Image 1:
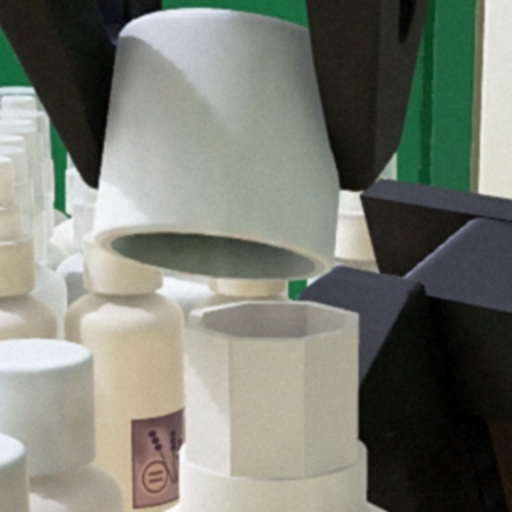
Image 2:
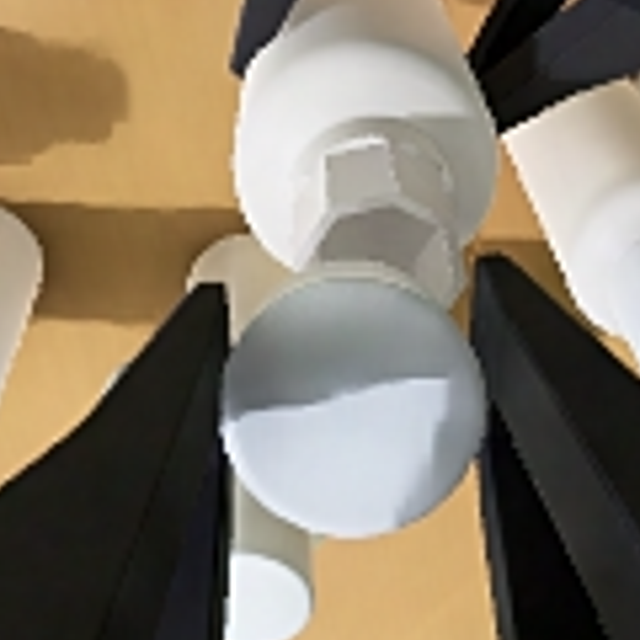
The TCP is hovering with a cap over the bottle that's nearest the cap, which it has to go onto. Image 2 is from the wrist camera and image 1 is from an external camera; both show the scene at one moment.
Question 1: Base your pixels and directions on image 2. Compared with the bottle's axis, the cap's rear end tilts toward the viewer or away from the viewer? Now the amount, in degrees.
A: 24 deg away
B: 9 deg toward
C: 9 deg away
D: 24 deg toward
D
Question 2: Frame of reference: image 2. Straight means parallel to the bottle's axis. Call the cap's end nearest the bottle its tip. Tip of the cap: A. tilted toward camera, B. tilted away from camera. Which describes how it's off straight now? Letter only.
B
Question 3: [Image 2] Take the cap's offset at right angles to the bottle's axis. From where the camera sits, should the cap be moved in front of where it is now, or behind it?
in front
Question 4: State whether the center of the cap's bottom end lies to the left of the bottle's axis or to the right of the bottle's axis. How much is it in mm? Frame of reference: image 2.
4.8 mm left
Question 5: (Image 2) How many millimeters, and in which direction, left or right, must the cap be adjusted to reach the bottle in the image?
4.8 mm, right
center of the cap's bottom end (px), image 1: (213, 256)
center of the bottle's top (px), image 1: (273, 319)
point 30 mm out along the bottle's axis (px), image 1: (274, 41)
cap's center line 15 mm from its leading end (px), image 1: (228, 118)
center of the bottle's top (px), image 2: (382, 272)
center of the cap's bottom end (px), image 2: (350, 373)
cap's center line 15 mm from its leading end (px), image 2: (351, 397)
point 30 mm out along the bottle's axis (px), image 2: (405, 425)
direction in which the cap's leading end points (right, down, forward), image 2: [-0.03, 0.07, 1.00]
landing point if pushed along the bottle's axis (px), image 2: (346, 334)
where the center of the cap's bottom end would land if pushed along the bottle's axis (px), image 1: (214, 333)
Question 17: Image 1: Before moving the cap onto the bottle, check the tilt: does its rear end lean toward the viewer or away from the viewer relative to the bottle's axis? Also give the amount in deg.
23 deg away
